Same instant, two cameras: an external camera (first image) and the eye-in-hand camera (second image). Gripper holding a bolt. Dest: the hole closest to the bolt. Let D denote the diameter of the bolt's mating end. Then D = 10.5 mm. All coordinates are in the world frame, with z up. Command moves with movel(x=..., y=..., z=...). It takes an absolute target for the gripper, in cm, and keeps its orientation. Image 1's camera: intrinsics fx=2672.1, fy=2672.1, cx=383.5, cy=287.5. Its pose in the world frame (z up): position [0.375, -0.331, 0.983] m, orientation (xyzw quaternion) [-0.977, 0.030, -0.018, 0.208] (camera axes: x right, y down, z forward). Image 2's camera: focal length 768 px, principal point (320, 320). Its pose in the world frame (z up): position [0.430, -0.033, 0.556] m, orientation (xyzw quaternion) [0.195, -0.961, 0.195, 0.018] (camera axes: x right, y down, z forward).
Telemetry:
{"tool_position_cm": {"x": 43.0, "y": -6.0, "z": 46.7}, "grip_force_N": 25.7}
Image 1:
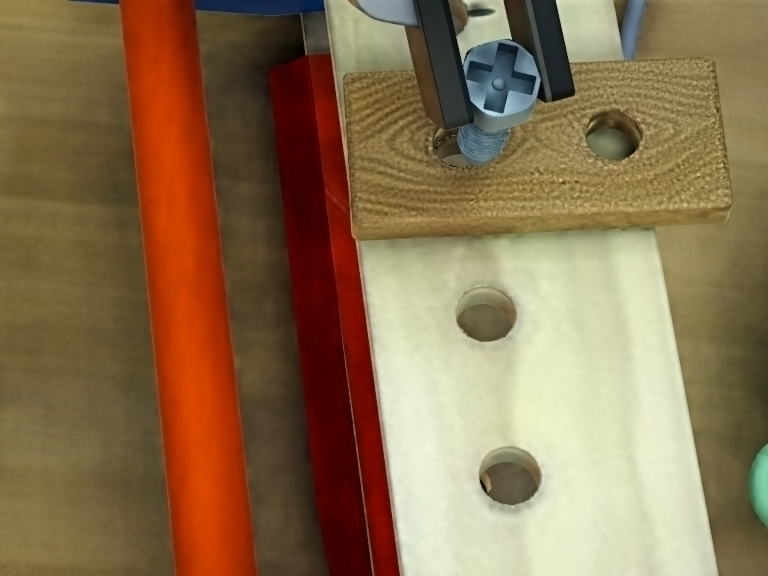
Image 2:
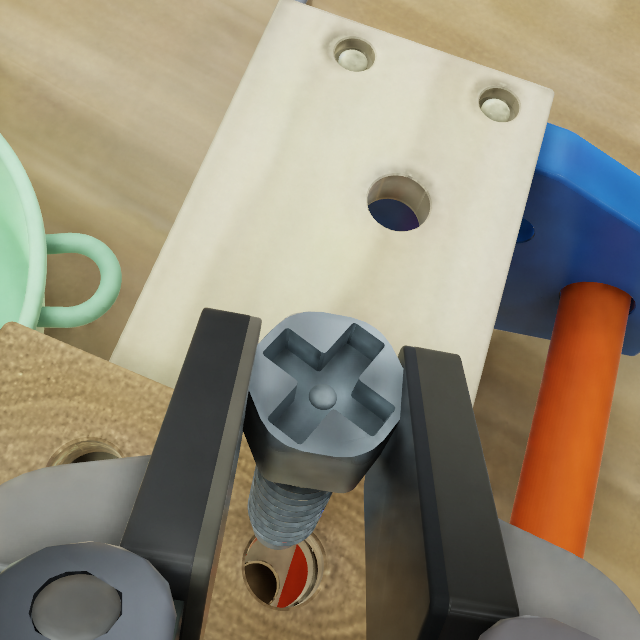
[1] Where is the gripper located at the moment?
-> {"x": 43.0, "y": -6.0, "z": 46.7}
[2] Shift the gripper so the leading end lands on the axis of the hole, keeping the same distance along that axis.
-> movel(x=42.6, y=-5.5, z=46.7)
